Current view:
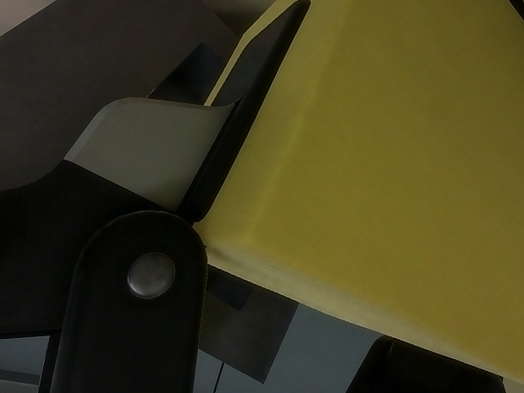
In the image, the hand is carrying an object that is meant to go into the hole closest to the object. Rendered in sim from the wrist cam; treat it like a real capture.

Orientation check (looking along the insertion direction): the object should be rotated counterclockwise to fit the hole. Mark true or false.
False
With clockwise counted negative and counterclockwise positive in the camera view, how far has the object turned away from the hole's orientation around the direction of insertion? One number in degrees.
+9°
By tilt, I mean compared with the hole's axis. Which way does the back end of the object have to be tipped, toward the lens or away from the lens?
Away from the lens
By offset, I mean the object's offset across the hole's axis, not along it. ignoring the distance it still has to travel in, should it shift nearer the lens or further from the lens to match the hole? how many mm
nearer the lens, 8.8 mm
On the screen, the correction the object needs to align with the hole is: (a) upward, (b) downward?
(a) upward
